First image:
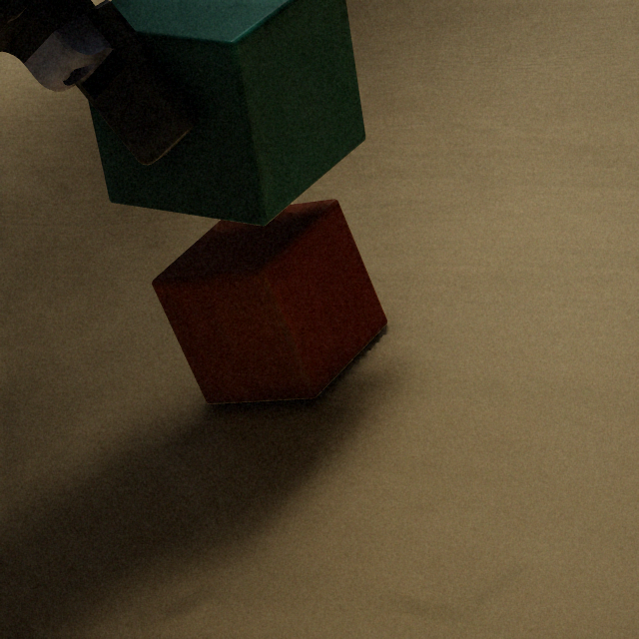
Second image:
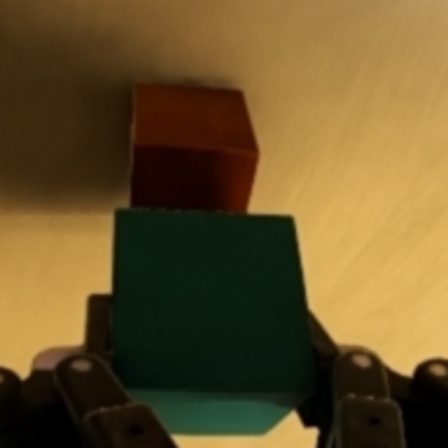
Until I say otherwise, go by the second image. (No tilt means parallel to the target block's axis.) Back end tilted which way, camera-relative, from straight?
Away from the camera.
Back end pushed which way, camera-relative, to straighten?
Toward the camera.
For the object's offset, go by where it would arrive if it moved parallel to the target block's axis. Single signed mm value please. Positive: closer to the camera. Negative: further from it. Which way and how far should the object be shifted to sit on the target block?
7
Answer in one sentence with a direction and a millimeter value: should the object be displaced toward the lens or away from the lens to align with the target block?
It should be displaced 7 mm toward the lens.
